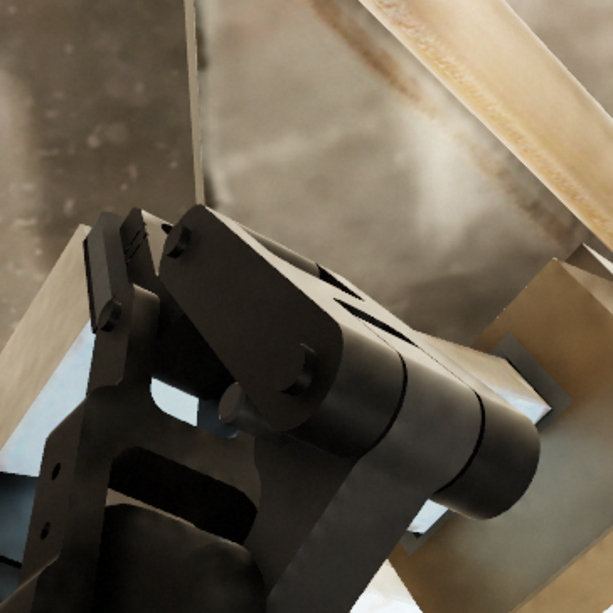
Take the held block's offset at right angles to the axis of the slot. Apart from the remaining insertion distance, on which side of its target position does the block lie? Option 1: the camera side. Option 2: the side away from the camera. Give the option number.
1
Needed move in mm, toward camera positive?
-4.2 mm
